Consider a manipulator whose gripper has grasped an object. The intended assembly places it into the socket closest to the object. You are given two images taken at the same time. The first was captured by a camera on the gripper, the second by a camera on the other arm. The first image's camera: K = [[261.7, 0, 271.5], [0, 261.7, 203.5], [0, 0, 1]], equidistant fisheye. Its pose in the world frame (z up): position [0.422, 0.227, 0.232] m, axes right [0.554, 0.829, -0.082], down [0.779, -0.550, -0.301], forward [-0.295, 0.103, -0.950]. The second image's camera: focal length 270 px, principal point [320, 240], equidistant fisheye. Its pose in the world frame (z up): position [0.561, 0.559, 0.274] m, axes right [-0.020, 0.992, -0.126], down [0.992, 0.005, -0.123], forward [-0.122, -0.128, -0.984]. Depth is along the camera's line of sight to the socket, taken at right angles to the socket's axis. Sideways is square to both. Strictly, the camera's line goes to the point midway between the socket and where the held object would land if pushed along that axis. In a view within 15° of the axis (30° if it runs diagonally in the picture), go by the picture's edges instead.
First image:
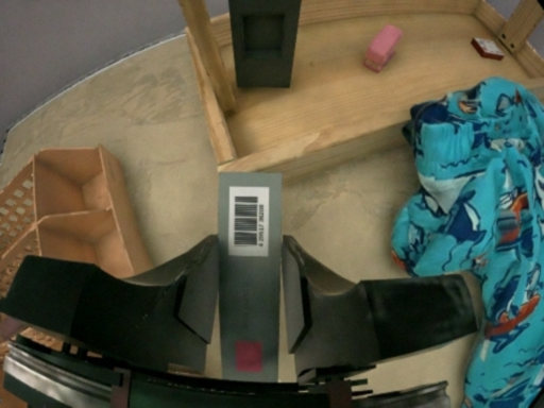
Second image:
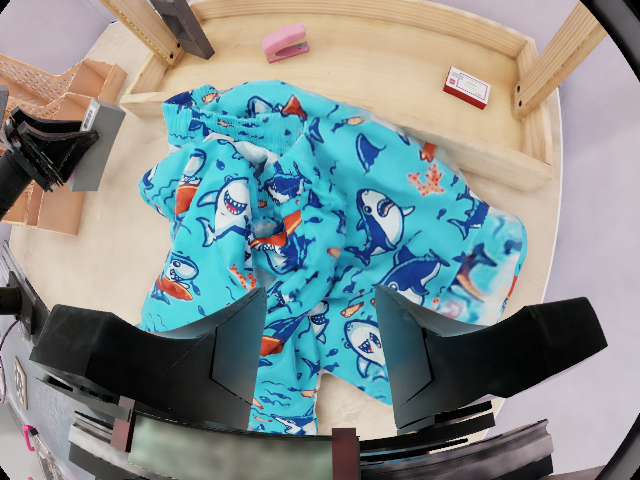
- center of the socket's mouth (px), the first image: [263, 37]
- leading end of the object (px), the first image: [252, 179]
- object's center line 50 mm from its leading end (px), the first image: [250, 258]
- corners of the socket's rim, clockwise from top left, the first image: [240, 13], [285, 14], [281, 59], [243, 58]
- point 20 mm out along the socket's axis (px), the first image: [262, 50]
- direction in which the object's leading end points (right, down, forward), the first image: [0.02, -1.00, 0.07]
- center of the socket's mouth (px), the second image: [176, 27]
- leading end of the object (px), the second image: [109, 105]
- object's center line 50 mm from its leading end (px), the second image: [95, 137]
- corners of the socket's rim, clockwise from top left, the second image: [161, 13], [176, 16], [191, 41], [177, 36]
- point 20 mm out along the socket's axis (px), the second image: [167, 36]
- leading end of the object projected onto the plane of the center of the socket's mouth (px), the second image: [175, 27]
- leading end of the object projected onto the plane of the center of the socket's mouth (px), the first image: [257, 38]

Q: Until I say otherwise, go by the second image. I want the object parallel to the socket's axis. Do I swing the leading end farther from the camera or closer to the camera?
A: farther

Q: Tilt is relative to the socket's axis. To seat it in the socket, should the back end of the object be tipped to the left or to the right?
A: left

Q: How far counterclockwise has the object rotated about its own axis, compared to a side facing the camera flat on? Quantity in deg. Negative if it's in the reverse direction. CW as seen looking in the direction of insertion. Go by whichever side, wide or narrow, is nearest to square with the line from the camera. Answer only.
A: -33

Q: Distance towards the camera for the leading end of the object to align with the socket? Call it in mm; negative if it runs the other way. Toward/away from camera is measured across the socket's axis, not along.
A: 5

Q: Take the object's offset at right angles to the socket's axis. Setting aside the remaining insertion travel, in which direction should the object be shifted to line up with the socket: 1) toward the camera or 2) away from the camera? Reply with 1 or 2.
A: 1

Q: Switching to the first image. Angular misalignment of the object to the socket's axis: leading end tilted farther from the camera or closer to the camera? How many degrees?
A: closer, 14°

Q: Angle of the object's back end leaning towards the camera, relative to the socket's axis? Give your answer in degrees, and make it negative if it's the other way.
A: -14
